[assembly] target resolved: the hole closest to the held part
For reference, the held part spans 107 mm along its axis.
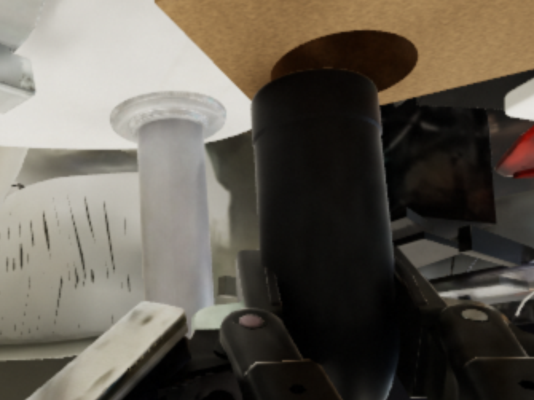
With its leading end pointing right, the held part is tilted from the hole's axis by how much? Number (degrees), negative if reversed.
1
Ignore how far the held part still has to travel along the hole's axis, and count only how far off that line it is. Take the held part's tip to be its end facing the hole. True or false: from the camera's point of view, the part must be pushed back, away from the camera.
False
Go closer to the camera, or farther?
Closer.
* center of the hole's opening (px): (342, 70)
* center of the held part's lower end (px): (312, 95)
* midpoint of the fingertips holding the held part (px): (317, 279)
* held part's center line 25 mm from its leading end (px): (319, 189)
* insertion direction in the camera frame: [-0.05, -0.98, 0.19]
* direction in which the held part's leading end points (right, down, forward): [-0.03, -0.98, 0.19]
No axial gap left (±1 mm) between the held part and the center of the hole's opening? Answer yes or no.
yes
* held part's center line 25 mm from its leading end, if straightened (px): (321, 189)
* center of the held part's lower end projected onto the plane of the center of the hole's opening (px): (312, 92)
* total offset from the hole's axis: 12 mm
